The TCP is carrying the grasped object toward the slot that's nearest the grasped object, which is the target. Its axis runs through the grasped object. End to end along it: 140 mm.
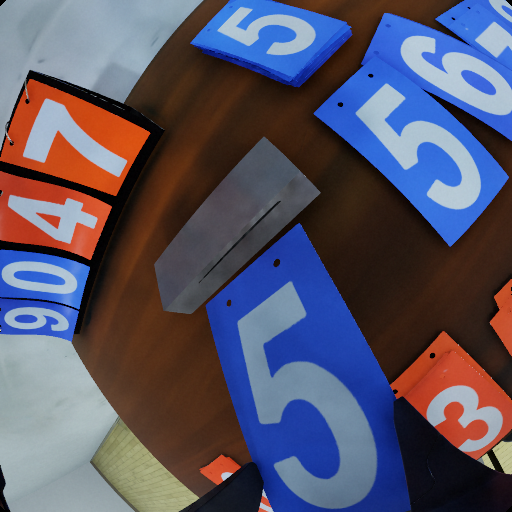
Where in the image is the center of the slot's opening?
[234, 245]
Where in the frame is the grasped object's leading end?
[245, 268]
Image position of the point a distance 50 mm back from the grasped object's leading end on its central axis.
[277, 349]
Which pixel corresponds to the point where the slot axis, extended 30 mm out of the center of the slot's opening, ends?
[252, 284]
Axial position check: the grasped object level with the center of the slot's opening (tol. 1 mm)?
No
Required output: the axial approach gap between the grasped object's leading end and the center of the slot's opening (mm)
20.5 mm
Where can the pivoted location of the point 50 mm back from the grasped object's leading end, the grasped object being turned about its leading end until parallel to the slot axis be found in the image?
[284, 348]
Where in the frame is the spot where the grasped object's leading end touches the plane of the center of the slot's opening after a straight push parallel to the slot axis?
[233, 242]
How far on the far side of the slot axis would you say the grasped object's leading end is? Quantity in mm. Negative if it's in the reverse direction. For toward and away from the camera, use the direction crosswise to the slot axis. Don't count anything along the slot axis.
-3.4
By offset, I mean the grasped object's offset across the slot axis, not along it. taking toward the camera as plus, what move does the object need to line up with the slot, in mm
-3.4 mm
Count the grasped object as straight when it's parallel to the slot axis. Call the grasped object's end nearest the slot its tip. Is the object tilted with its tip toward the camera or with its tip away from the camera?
It's tilted 4.5° with its tip away from the camera.
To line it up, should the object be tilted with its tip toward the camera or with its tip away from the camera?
Tilt it 4.5° with its tip toward the camera.
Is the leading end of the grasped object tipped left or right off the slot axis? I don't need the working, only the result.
Right
